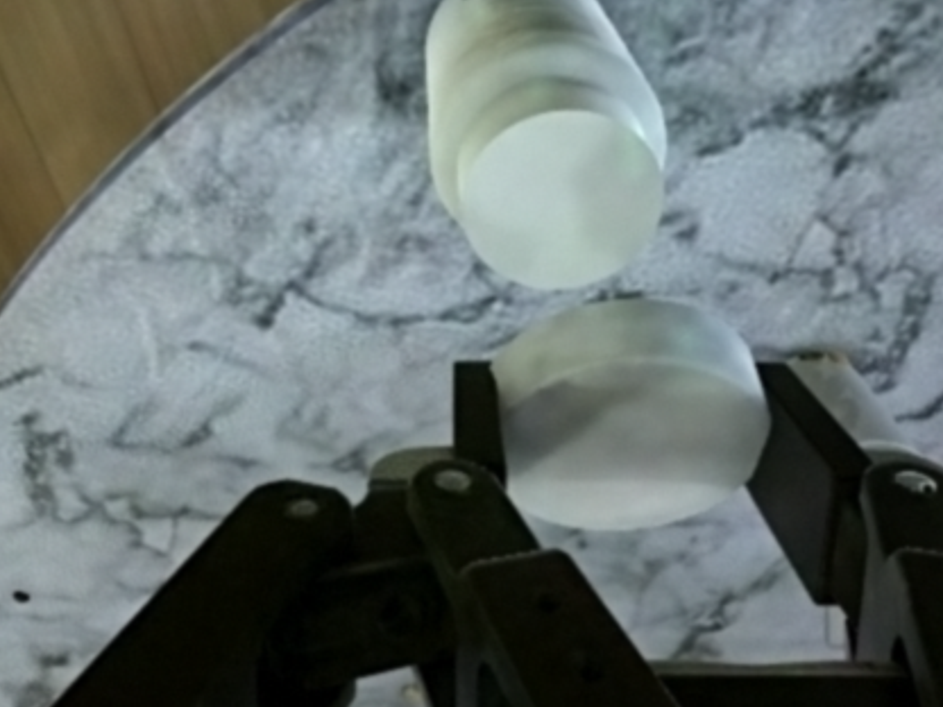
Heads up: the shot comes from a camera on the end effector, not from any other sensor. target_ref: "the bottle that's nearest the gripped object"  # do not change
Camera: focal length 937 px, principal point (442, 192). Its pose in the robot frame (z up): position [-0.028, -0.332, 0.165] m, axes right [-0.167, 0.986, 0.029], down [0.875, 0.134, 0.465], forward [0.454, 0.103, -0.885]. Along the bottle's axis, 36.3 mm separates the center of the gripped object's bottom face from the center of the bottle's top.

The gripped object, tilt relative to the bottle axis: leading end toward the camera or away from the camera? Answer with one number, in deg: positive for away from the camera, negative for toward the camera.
-10
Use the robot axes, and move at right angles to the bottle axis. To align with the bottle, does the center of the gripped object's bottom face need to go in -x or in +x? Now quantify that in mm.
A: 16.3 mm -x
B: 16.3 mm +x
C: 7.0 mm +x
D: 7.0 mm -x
A
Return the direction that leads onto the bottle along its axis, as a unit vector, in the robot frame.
[0.00, 0.00, -1.00]
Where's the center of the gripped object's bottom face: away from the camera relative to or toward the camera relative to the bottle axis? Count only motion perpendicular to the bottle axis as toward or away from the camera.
away
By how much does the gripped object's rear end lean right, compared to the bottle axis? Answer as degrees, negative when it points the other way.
-4
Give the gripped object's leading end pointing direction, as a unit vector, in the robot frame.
[-0.19, -0.02, -0.98]
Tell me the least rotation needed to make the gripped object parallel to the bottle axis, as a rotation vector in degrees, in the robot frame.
[1, -11, 0]
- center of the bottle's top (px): (562, 204)
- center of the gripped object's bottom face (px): (616, 391)
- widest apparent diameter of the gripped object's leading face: 274 px
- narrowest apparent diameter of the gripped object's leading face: 172 px
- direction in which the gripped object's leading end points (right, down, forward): [-0.01, -0.63, 0.78]
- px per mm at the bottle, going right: 5.1
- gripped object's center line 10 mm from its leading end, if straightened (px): (628, 431)
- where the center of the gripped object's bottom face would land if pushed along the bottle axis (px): (582, 277)
